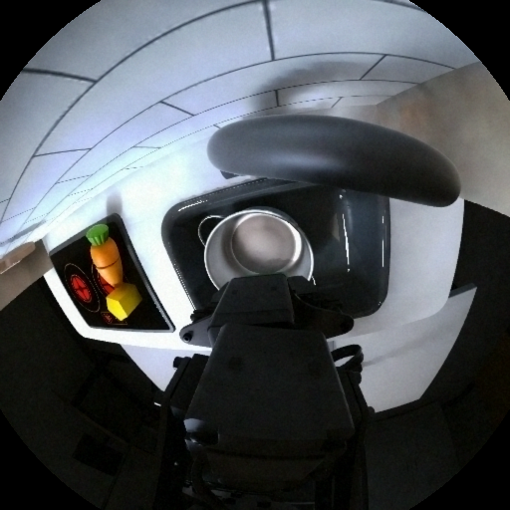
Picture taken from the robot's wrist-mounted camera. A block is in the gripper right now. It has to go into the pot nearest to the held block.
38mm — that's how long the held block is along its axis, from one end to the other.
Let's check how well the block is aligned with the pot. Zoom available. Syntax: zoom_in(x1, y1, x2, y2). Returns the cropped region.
zoom_in(180, 170, 380, 370)
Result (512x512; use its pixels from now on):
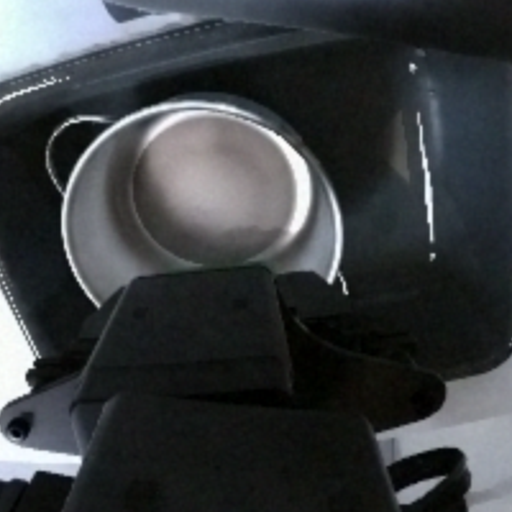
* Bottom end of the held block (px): (223, 300)
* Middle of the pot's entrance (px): (198, 243)
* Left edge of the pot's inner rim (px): (67, 216)
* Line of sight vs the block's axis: 13.1°
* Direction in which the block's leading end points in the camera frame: [0.09, -0.07, 0.99]
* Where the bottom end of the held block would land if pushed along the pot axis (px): (230, 252)
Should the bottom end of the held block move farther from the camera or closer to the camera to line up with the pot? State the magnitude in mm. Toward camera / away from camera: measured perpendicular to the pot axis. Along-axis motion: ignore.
Closer, 0.8 mm
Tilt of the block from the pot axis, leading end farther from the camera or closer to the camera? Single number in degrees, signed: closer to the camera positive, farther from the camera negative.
-21.4
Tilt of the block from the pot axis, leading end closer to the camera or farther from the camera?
Farther
